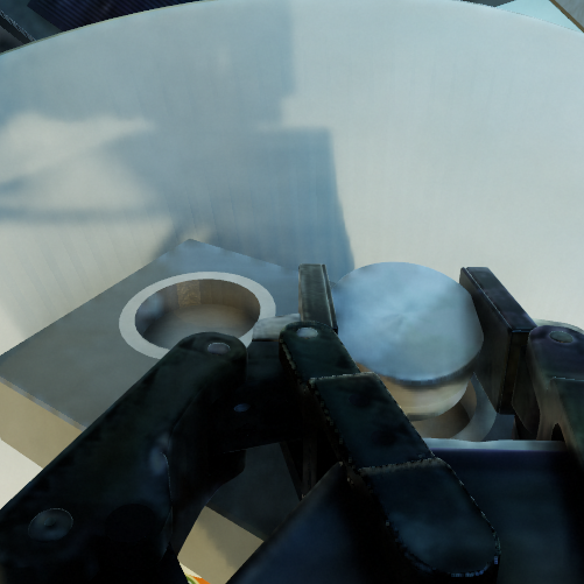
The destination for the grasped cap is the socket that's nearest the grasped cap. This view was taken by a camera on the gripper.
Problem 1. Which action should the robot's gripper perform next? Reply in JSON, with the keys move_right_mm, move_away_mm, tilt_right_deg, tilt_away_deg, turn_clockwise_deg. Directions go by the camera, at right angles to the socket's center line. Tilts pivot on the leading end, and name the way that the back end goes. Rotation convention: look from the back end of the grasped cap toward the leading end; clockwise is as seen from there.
{"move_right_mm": 0.2, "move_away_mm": -5.3, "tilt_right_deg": -3, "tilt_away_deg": 13, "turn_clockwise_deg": 0}
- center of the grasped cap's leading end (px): (395, 358)
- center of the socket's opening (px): (394, 387)
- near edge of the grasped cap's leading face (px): (390, 420)
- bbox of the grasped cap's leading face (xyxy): [324, 306, 469, 421]
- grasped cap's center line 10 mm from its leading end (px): (399, 334)
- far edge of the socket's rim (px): (397, 340)
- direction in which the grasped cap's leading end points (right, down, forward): [0.05, 0.77, 0.64]
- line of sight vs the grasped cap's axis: 39 degrees
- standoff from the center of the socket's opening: 5.2 mm
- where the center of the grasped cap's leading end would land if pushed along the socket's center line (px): (394, 374)
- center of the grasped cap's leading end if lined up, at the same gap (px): (395, 371)
